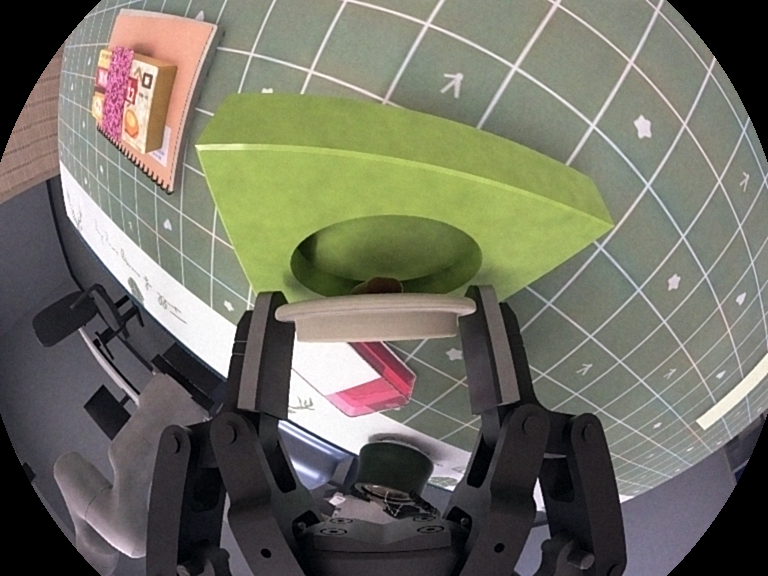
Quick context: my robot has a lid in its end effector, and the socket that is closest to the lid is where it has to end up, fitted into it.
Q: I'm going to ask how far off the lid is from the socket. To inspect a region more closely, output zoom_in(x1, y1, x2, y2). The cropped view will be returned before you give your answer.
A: zoom_in(140, 60, 580, 500)
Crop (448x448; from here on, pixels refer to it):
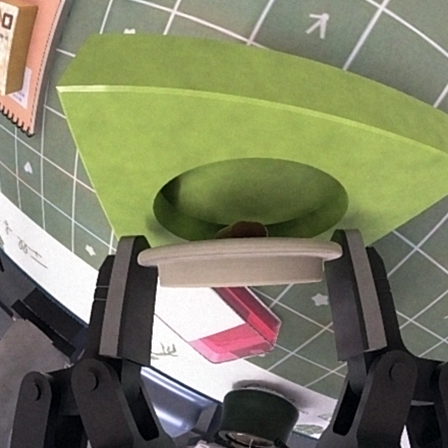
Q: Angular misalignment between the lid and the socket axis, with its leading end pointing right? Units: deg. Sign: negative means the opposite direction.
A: -1.0
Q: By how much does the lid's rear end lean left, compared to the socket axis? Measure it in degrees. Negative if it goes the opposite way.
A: -1.0
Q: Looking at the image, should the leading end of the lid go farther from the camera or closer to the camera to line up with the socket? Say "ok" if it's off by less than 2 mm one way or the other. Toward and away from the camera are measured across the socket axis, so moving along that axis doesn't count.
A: Farther
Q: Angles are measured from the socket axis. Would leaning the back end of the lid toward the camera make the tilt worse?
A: No
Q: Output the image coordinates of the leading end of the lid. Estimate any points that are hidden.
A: (238, 226)
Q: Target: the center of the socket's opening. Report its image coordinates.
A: (251, 217)
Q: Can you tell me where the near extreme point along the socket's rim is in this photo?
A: (252, 157)
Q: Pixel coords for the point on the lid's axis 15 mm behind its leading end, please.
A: (240, 275)
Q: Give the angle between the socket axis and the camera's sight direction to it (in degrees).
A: 64.4°
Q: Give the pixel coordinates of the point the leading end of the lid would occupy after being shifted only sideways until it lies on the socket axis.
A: (251, 229)
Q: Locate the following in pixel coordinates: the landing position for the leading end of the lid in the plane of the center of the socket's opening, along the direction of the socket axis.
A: (238, 213)
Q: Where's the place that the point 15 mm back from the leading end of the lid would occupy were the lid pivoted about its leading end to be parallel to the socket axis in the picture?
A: (239, 273)
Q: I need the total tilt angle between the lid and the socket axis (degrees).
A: 12.2°
